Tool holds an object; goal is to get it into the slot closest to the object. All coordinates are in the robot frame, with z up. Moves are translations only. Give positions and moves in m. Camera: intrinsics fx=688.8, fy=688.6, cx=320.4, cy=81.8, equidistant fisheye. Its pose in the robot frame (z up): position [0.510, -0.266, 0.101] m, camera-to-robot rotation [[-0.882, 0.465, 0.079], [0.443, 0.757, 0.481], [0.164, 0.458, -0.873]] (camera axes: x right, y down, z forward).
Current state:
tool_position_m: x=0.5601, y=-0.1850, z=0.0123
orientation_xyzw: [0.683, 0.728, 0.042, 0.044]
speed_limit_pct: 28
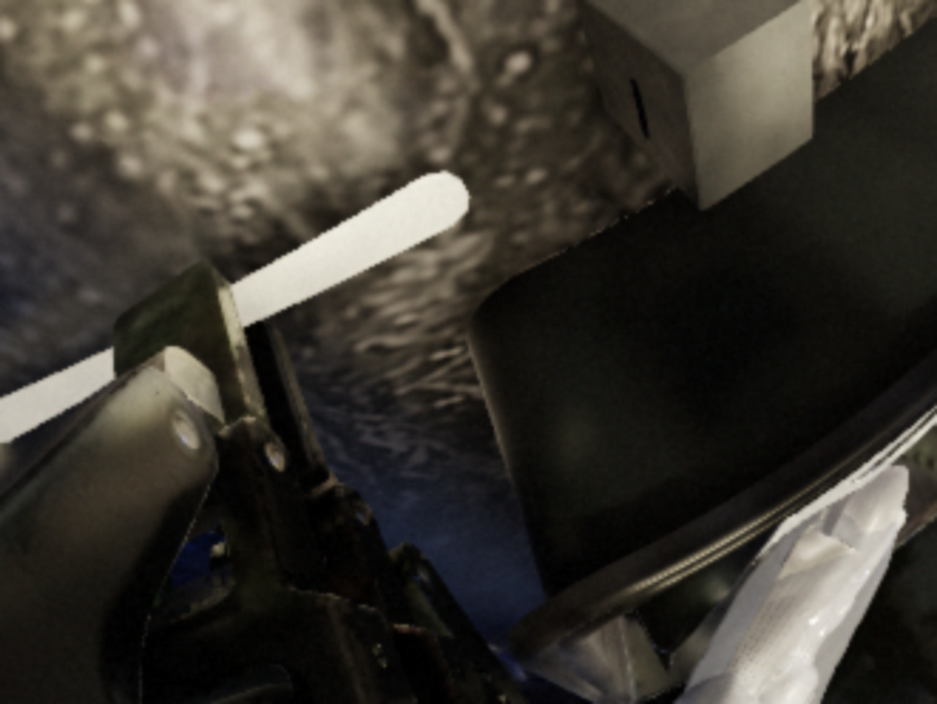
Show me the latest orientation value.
[0.683, 0.728, 0.042, 0.044]
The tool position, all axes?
x=0.5601, y=-0.1850, z=0.0123
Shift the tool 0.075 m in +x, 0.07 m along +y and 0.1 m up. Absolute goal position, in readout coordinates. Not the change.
x=0.6351, y=-0.1150, z=0.1123
